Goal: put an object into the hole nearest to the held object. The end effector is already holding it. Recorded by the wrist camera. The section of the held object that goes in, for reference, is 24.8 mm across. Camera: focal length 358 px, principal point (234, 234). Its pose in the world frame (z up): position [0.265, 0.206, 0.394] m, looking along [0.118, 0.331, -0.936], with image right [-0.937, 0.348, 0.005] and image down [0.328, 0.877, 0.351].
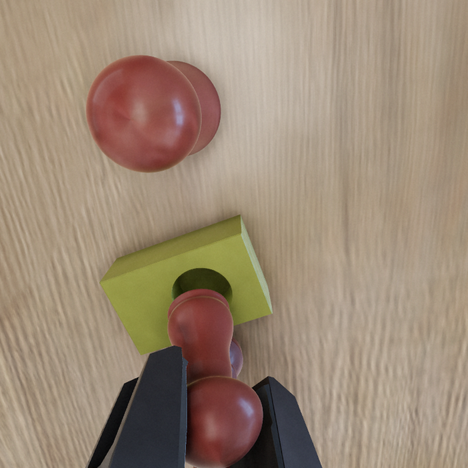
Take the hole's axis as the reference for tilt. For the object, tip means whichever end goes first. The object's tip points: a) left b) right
a

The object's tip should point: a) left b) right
b

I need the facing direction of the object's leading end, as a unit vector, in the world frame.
[0.11, -0.19, -0.97]

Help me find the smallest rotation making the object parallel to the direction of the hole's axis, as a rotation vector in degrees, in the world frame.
[11, 7, 0]

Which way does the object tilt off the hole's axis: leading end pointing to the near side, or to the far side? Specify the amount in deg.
6 degrees to the near side

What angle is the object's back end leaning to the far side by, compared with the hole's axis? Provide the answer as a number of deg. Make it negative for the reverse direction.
6
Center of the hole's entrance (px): (202, 295)
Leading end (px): (198, 312)
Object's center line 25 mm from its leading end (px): (205, 361)
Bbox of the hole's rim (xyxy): [171, 267, 232, 321]
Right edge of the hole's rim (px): (232, 299)
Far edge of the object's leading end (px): (194, 335)
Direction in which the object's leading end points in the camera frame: [-0.18, -0.47, 0.86]
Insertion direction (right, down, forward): [0.00, -0.35, 0.94]
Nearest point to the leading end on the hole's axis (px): (199, 312)
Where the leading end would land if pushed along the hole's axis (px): (201, 295)
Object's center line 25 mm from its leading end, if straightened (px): (192, 354)
